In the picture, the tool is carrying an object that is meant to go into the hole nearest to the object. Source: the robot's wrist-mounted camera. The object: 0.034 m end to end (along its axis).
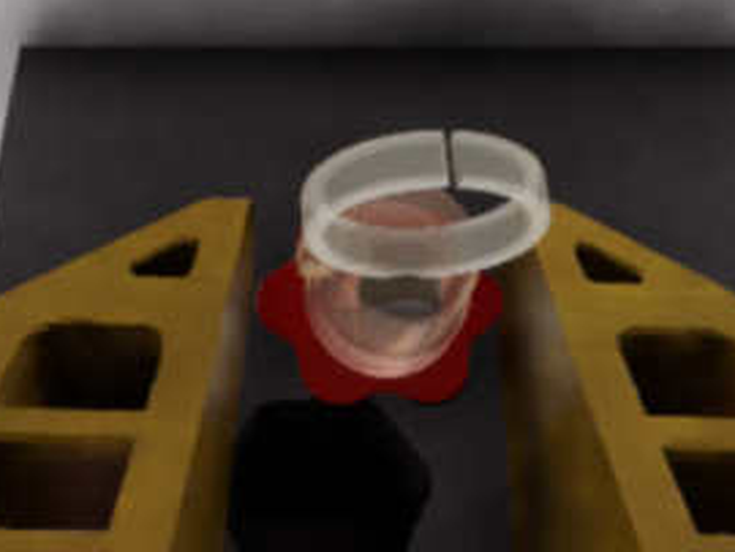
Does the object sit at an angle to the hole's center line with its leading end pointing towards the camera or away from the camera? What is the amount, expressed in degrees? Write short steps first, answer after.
If it were straight, the object would be seen about 30° from end-on
It's seen about 22° from end-on
Its rear end leans 30 - 22 = 8° towards the camera, so its leading end points away from the camera
Final answer: away, 8 degrees

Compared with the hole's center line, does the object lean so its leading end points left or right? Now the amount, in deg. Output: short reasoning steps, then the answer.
Leading end at (377, 309)
30 mm back along its center line: (441, 178)
If it were straight, that would be at (409, 124)
The difference has a component of 38.6 px right
At about 12.16 px/mm, that's 38.6 / 12.16 = 3.2 mm
Its rear end leans asin(3.2 / 30) = 6° that way, so its leading end points left
Final answer: left, 6 degrees

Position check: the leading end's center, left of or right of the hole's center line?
right

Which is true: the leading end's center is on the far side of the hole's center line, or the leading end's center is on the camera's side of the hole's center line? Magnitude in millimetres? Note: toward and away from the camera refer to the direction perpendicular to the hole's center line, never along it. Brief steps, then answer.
Leading end at (377, 309), hole at (320, 485)
Gap along the axis ≈ 27.6 mm
Pushed straight in, it lands at (355, 431)
Its miss has a component of 59.4 px away from the camera
Scale that way ≈ 8.92 px/mm
Offset = 59.4 / 8.92 = 6.7 mm
Final answer: far side, 6.7 mm
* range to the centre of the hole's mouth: 14.5 cm
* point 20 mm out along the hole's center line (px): (332, 403)
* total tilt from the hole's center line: 10 degrees
